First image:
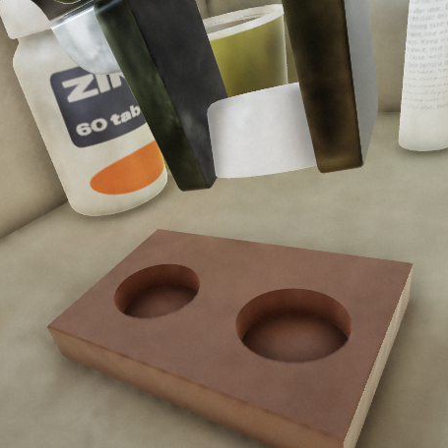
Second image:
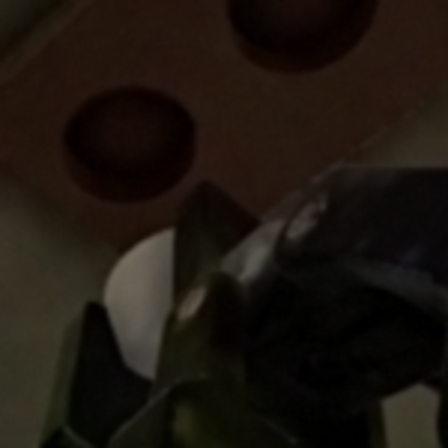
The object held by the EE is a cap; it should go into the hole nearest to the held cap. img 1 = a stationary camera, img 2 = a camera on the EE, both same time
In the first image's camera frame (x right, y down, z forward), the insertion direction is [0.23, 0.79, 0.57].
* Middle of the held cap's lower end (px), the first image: [275, 165]
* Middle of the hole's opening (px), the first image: [291, 321]
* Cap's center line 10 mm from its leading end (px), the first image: [270, 113]
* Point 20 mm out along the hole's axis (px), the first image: [284, 251]
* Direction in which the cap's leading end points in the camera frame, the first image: [0.18, 0.92, 0.34]
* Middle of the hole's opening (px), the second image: [128, 147]
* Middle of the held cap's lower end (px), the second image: [175, 279]
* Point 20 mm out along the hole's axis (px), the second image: [129, 210]
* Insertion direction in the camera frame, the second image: [-0.02, -0.68, 0.73]
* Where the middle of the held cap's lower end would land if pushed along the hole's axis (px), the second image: [168, 160]
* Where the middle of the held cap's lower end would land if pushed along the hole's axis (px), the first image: [288, 299]
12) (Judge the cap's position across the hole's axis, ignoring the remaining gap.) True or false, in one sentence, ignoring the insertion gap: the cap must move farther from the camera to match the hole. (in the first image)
False, it must not move farther from the camera.
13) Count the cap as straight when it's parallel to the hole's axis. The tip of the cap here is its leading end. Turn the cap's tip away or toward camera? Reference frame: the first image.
away
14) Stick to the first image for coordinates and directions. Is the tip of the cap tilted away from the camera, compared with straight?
No
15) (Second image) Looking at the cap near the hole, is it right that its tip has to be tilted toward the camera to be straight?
No
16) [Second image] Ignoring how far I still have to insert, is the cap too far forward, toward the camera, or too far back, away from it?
It's too far back.
